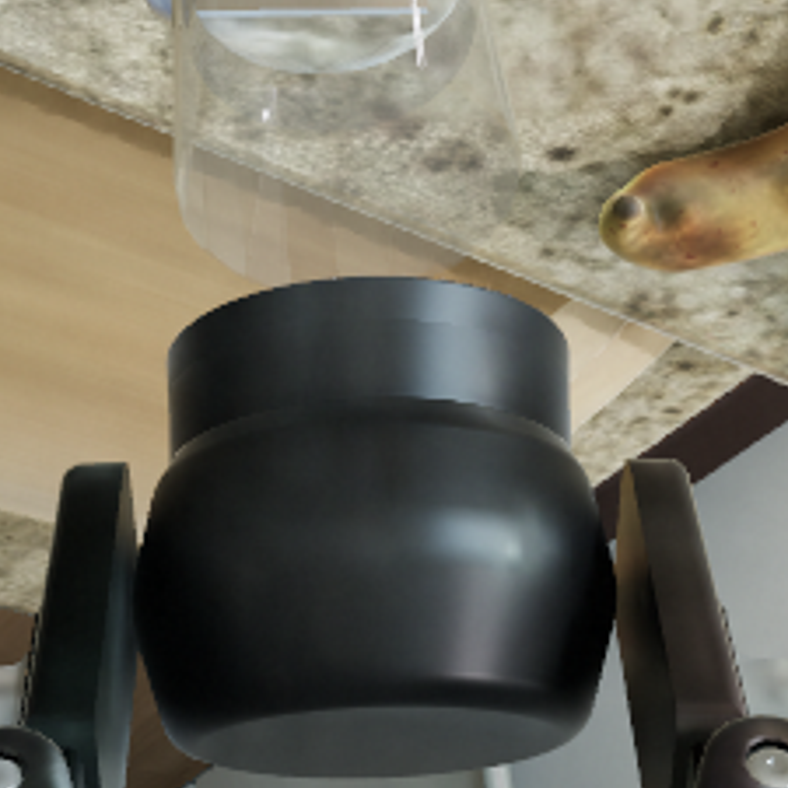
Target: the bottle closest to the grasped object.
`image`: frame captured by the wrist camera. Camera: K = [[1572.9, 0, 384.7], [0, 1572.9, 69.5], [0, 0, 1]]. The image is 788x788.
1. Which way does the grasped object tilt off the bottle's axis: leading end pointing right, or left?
Right
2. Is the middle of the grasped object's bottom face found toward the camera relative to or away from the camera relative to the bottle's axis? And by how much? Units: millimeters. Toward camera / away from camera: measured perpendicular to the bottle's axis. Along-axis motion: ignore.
Away, 5.4 mm
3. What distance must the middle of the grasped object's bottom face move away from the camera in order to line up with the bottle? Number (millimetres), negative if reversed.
-5.4
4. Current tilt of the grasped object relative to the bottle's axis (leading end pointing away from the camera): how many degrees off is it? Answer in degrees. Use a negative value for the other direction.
-12
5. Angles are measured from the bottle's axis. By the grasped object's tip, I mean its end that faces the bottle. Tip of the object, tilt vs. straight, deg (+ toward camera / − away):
12°
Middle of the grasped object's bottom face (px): [368, 362]
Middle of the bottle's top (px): [350, 193]
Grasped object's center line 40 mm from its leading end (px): [378, 720]
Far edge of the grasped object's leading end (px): [379, 434]
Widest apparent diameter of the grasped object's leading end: 401 px
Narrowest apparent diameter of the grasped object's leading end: 160 px
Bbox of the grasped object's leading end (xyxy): [167, 274, 568, 434]
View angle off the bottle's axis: 49°
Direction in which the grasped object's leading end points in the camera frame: [-0.03, -0.83, 0.55]
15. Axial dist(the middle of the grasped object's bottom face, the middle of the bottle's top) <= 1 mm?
No
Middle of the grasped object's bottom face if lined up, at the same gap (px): [366, 336]
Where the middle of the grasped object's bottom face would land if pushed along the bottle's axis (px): [353, 221]
